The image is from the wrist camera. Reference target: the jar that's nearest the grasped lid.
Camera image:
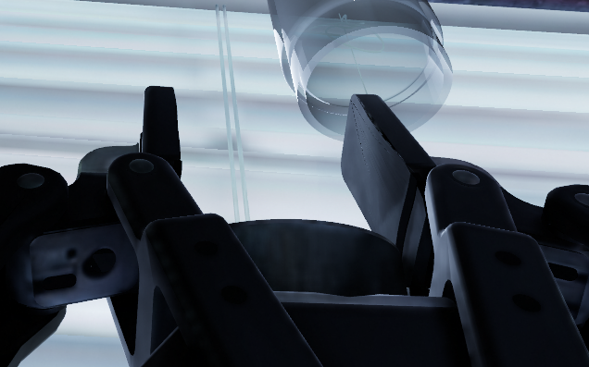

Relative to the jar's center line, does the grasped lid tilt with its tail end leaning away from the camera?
yes

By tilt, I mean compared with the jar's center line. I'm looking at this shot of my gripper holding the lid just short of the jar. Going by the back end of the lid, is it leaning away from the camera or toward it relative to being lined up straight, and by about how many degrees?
Away from the camera, 19°

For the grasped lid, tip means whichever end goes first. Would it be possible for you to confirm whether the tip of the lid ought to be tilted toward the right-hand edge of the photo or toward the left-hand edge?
It ought to be tilted toward the left-hand edge.

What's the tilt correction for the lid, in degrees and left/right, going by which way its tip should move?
7° left

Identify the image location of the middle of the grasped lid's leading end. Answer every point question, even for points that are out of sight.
[280, 259]

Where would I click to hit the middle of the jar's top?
[374, 88]

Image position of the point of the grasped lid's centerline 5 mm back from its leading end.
[282, 285]

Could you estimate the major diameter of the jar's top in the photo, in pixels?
158

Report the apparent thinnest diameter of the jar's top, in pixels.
114

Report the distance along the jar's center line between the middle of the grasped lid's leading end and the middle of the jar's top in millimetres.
50 mm

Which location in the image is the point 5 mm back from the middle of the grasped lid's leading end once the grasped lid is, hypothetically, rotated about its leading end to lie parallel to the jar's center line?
[283, 281]

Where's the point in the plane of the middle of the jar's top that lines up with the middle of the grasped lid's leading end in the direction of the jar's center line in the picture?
[254, 92]

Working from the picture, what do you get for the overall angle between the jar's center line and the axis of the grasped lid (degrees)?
20
